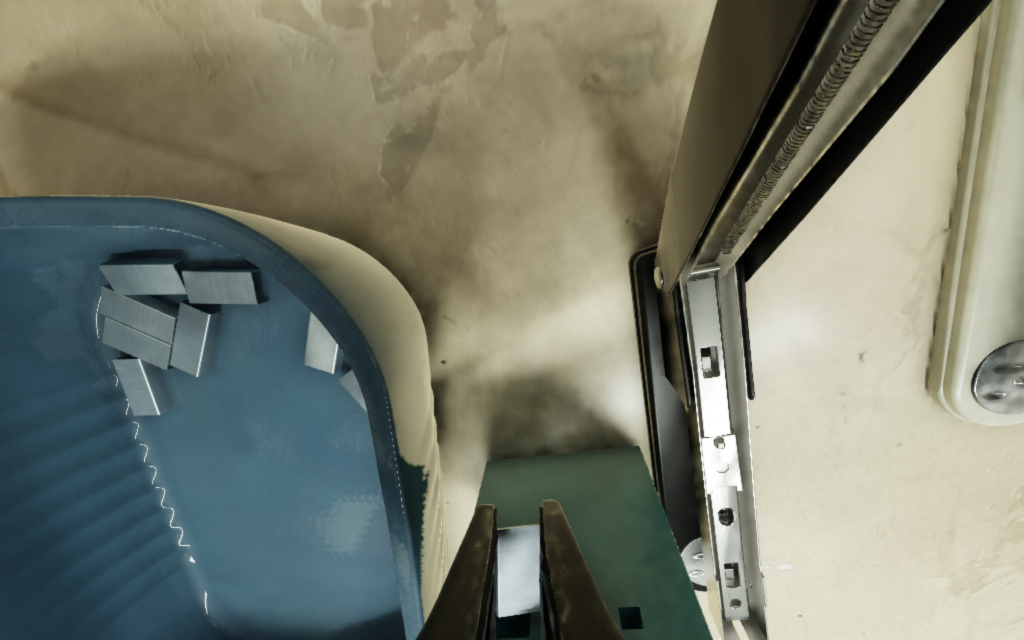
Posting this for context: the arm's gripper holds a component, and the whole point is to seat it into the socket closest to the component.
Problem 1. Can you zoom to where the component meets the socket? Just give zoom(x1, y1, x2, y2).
zoom(420, 470, 590, 640)
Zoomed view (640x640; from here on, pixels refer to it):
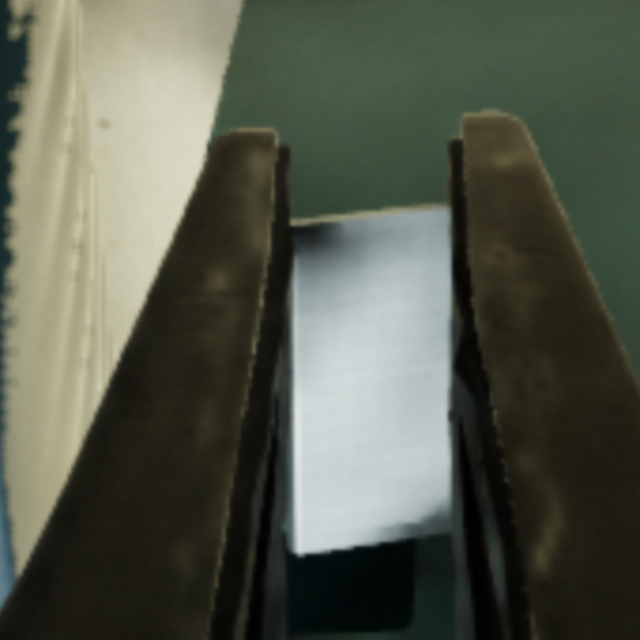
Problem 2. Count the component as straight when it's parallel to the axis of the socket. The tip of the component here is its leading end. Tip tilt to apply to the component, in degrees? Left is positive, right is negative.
-10°
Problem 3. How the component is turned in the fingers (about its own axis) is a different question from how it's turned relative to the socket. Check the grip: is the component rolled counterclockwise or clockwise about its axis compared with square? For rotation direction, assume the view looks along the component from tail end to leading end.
counterclockwise
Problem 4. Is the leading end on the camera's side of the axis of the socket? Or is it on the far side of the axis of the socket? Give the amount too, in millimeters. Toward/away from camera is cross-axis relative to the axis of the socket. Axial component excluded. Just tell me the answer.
far side, 1 mm
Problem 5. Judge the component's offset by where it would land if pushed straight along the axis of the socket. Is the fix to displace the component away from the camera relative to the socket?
No
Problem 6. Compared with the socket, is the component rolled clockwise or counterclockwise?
counterclockwise
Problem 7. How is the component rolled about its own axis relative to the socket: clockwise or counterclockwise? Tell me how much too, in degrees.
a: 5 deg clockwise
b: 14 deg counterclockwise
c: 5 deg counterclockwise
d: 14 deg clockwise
b
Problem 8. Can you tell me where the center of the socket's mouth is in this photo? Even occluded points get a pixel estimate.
(313, 575)
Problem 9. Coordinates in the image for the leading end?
(376, 499)
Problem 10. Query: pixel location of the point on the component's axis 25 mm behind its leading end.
(375, 198)
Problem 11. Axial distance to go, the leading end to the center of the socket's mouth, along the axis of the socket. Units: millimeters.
3 mm
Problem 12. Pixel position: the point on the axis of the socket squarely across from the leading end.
(305, 542)
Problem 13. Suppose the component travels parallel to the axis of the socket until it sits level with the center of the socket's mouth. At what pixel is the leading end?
(383, 532)
